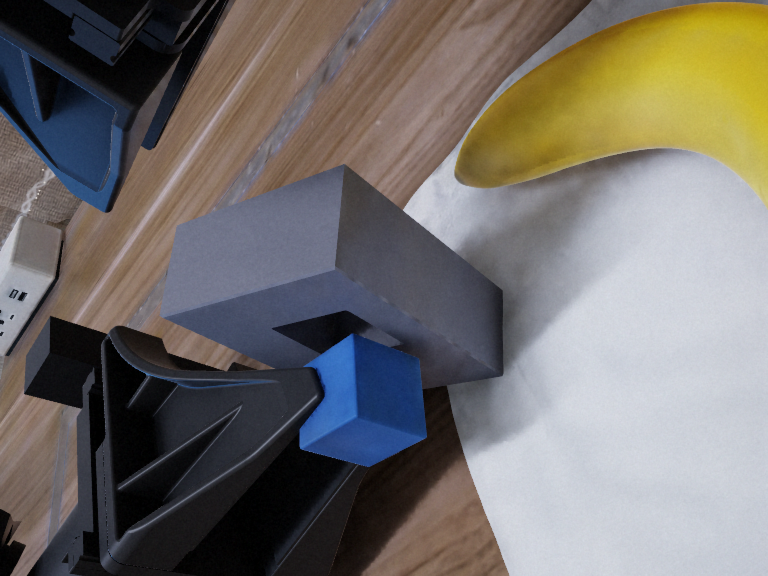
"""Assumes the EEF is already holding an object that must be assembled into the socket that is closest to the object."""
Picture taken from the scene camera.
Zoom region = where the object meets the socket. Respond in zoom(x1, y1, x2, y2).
zoom(210, 190, 520, 500)
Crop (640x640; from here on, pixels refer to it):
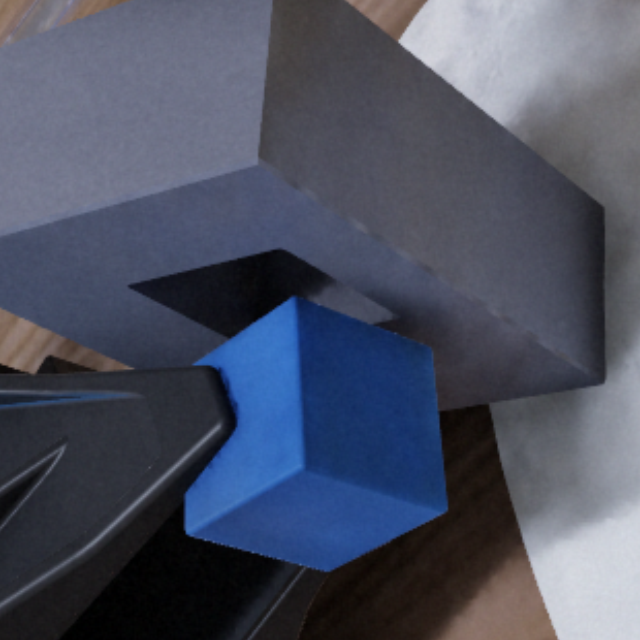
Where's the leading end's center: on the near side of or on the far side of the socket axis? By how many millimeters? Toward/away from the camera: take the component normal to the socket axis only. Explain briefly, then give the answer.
Leading end at [308, 357], socket at [264, 302]
Gap along the axis ≈ 5.5 mm
Pushed straight in, it lands at [310, 321]
Its miss has a component of 15.9 px to the far side
Scale that way ≈ 2.55 px/mm
Offset = 15.9 / 2.55 = 6.2 mm
=> Far side, 6.2 mm
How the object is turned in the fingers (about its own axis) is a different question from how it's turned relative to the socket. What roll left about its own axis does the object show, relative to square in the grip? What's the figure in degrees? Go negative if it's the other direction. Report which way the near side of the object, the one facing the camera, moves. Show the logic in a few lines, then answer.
Across its leading end, its midline runs from [236, 332] to [375, 381]
Square in the fingers, that would run from [236, 331] to [375, 381]
So it's rolled about 0°
=> 0
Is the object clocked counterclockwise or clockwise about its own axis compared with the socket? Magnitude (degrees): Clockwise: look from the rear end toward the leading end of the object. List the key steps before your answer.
Across its leading end, its midline runs from [236, 332] to [375, 381]
Matched to the socket, that would run from [252, 323] to [359, 388]
So it's rolled about 14° counterclockwise
=> Counterclockwise, 14 degrees
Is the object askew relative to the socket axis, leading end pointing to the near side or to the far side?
Far side
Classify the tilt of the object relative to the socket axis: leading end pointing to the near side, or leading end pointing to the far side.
Far side
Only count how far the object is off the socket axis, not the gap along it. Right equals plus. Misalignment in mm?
6.8 mm
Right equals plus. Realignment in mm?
-6.8 mm
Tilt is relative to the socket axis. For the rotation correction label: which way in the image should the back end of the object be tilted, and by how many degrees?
Left, 6°
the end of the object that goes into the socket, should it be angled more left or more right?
right
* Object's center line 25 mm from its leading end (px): [316, 519]
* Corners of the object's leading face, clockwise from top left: [182, 368], [294, 292], [433, 345], [320, 414]
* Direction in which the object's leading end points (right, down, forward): [-0.06, -0.83, 0.56]
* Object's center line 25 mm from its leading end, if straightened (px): [295, 529]
